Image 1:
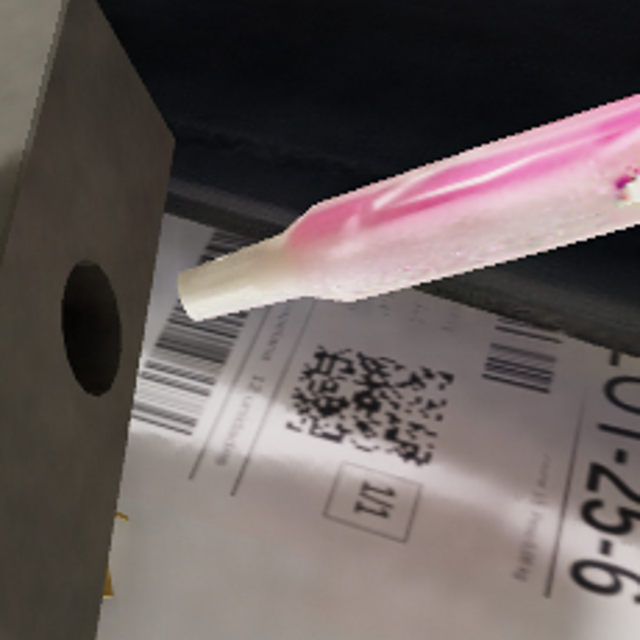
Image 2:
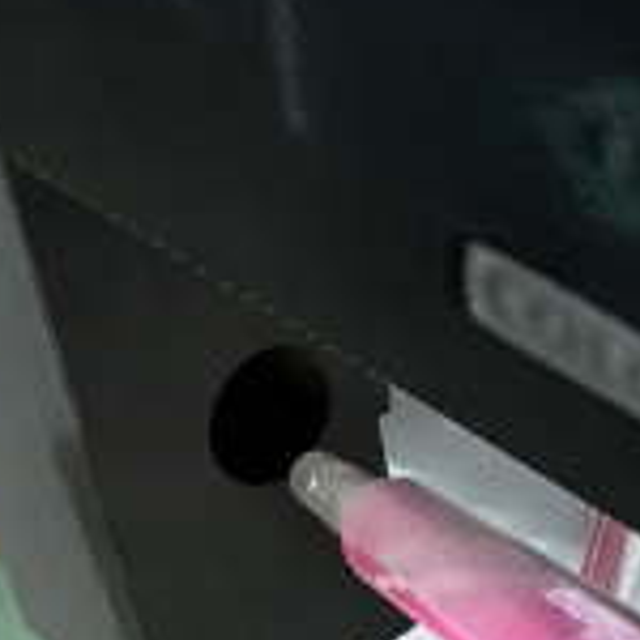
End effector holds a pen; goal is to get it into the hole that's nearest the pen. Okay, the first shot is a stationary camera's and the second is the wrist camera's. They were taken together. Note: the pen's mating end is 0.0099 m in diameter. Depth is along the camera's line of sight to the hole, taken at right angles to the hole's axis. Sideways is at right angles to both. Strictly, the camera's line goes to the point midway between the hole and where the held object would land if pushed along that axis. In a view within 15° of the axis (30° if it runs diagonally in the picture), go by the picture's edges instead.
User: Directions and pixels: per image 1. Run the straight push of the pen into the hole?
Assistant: Not yet. Swing the pen's rear end 11.5 deg down in the image and 2.8 deg farther from the camera, pivoting on its leading end. Move the pen 0.26 cm down in the image and 0.32 cm farther from the camera. Then slide it straight in.
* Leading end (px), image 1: [189, 296]
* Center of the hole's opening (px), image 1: [93, 327]
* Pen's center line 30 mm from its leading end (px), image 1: [498, 201]
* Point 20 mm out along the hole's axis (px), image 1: [273, 314]
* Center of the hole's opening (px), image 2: [271, 416]
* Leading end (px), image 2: [314, 476]
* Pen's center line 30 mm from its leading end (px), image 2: [483, 591]
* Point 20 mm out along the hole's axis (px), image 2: [397, 486]
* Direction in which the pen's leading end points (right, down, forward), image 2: [-0.42, -0.27, 0.87]
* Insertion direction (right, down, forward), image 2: [-0.58, -0.33, 0.75]
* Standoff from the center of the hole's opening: 1.27 cm
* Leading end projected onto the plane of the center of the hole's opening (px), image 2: [239, 432]
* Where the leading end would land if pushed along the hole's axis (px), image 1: [78, 305]
